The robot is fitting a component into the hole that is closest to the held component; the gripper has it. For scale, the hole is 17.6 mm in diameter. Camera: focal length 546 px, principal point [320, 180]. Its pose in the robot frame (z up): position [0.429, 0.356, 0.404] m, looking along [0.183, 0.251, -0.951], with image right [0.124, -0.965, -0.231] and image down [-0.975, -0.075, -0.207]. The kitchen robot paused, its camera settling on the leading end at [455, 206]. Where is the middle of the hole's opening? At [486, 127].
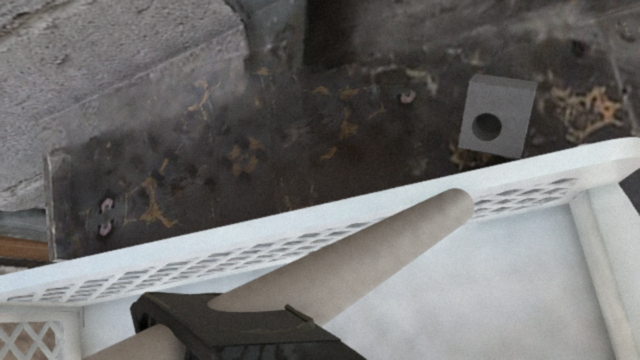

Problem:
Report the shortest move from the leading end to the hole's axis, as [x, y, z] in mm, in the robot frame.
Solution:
[2.7, 2.5, 1.3]
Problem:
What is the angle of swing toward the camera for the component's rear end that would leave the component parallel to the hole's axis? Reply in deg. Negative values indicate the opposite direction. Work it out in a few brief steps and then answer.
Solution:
Leading end at [455, 206]
50 mm back along its center line: [416, 229]
If it were straight, that would be at [430, 260]
The difference has a component of 20.1 px toward the camera
At about 2.55 px/mm, that's 20.1 / 2.55 = 7.9 mm
Its rear end leans asin(7.9 / 50) = 9° that way, so its leading end points away from the camera
=> -9
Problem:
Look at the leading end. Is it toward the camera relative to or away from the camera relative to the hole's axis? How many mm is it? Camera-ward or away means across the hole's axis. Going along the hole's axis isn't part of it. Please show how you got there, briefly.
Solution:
Leading end at [455, 206], hole at [486, 127]
Gap along the axis ≈ 122.0 mm
Pushed straight in, it lands at [490, 132]
Its miss has a component of 3.1 px away from the camera
Scale that way ≈ 1.6 px/mm
Offset = 3.1 / 1.6 = 1.9 mm
=> away, 1.9 mm
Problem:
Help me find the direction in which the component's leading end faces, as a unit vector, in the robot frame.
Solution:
[0.33, -0.24, -0.91]
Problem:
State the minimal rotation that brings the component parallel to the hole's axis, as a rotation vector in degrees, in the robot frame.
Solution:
[5, -12, 5]
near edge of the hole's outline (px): [492, 114]
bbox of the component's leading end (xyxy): [437, 188, 474, 224]
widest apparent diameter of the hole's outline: 30 px
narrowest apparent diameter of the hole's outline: 28 px
